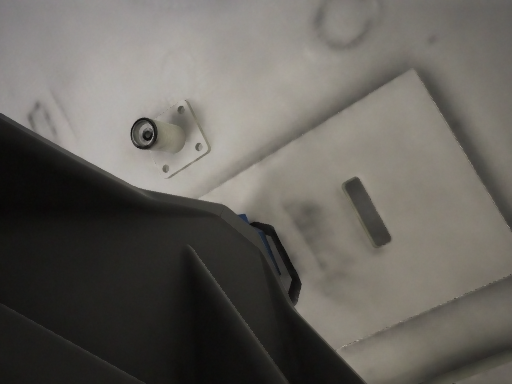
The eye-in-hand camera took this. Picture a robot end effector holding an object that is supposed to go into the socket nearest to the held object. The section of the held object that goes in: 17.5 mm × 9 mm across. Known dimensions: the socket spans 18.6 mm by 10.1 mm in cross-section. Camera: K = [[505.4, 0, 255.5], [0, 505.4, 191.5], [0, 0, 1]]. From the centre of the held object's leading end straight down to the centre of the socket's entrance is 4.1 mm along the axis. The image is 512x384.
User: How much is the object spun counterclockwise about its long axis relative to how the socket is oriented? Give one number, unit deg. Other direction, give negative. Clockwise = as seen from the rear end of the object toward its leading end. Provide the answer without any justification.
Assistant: -5

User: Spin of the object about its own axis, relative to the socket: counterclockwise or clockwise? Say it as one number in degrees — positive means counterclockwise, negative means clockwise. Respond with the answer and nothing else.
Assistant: -5

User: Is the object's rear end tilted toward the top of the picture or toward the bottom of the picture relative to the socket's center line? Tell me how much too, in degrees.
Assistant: 2° down

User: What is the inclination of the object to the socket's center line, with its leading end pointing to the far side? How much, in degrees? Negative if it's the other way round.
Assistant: 1

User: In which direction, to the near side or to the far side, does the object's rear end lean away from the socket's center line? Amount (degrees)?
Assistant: 1° to the near side
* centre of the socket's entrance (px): (264, 266)
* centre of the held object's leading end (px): (256, 259)
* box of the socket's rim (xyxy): [233, 231, 291, 305]
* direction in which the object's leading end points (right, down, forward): [0.36, -0.01, 0.93]
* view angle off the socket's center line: 23°
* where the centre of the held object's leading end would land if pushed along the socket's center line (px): (262, 257)
